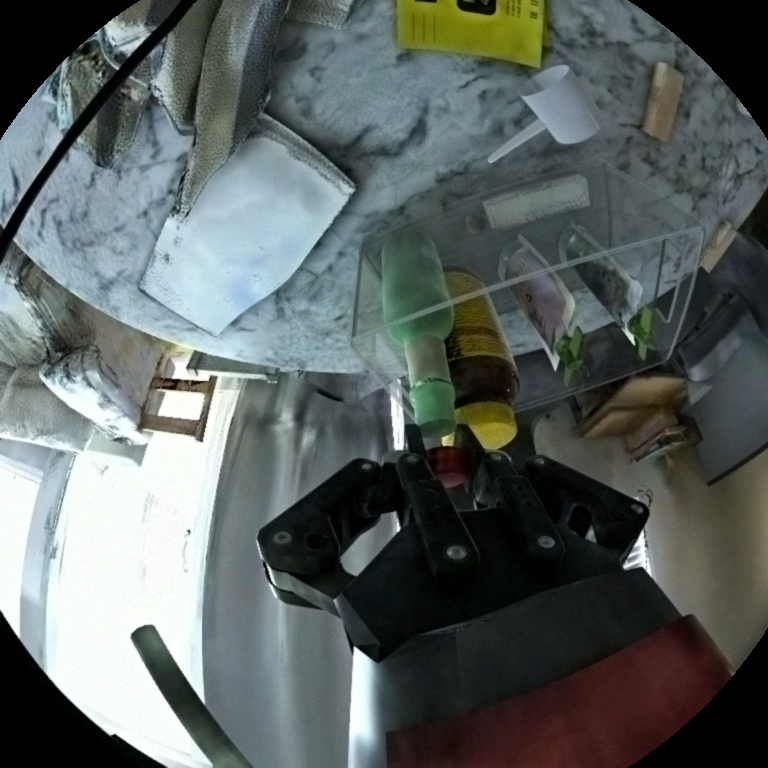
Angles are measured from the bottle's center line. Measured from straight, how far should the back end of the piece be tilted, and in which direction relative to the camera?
2.9°, away from the camera

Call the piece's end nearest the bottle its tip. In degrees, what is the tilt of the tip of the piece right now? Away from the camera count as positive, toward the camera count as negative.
+2.9°

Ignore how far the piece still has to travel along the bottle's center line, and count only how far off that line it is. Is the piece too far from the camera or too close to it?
Too close to the camera, by 2 mm.

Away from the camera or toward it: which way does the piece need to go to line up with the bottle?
away

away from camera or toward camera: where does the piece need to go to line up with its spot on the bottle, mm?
away from camera, 2 mm
